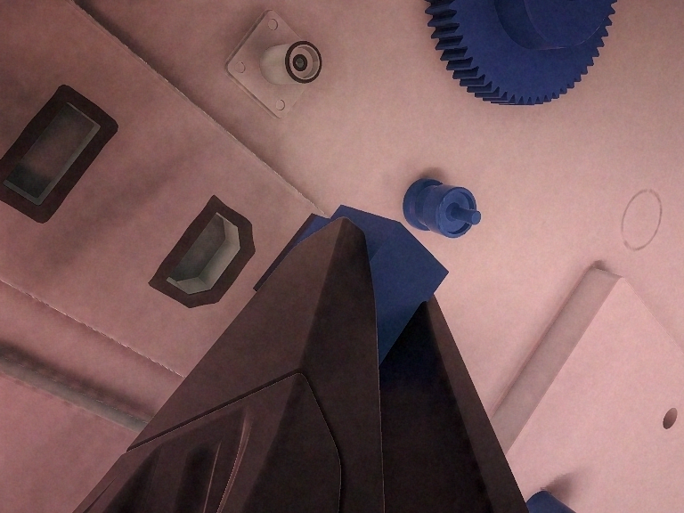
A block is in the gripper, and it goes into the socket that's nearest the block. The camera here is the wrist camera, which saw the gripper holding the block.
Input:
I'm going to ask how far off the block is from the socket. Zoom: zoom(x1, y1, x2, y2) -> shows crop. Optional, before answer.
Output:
zoom(20, 0, 380, 360)
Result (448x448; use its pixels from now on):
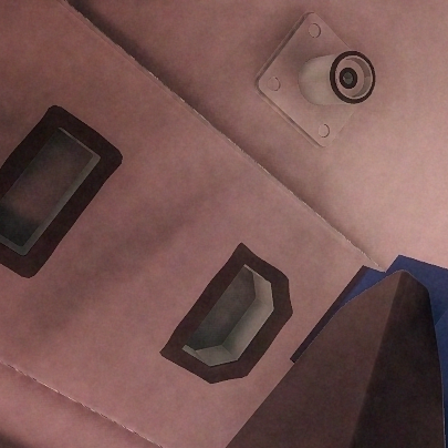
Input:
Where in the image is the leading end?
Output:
[346, 328]
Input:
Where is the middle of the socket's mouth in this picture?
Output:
[235, 321]
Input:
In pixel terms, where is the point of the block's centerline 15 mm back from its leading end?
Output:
[397, 355]
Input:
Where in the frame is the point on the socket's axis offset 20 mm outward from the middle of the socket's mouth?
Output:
[272, 351]
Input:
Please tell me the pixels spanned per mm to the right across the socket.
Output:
5.6
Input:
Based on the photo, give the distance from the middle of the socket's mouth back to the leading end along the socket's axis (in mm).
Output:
33.1
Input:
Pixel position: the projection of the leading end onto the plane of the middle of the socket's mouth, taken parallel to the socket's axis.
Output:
[269, 283]
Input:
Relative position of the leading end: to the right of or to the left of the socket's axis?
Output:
right
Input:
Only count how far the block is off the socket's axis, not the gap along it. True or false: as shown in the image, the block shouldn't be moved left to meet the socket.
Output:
False
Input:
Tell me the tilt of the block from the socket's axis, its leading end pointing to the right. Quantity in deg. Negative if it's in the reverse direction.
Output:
-0.3
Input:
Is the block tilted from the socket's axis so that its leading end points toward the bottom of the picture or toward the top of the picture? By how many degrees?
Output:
1.1 degrees down
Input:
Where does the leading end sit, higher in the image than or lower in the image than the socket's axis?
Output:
higher
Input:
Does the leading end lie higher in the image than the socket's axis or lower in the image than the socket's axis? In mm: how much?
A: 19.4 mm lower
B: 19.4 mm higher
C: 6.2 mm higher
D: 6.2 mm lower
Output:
C
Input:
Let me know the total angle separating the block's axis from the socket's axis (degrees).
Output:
1.2
